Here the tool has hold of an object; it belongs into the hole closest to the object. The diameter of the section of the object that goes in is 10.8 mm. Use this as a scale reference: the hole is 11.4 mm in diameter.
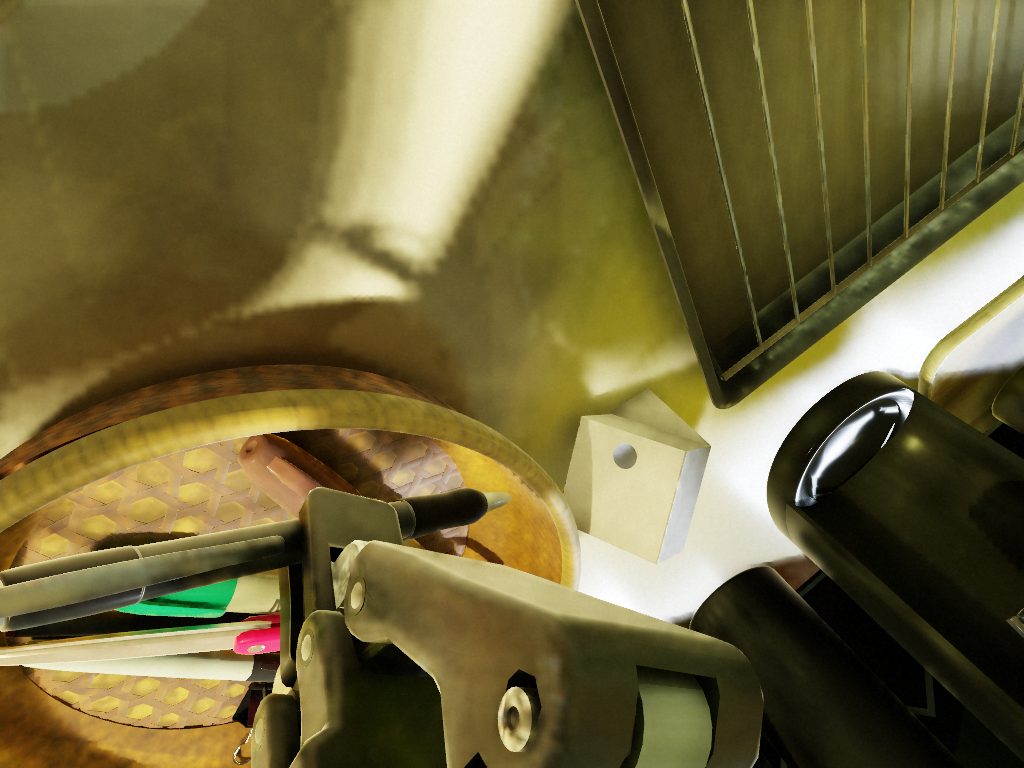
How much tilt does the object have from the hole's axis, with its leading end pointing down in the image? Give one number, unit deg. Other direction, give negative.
1

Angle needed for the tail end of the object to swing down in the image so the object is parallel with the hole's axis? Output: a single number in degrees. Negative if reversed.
1
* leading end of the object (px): x=507, y=497
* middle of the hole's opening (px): x=624, y=456
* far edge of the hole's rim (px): x=613, y=458
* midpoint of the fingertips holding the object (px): x=337, y=528
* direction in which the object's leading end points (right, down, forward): [0.58, 0.02, 0.81]
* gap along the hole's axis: 93.0 mm
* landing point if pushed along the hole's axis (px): x=629, y=469
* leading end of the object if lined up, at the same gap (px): x=501, y=478
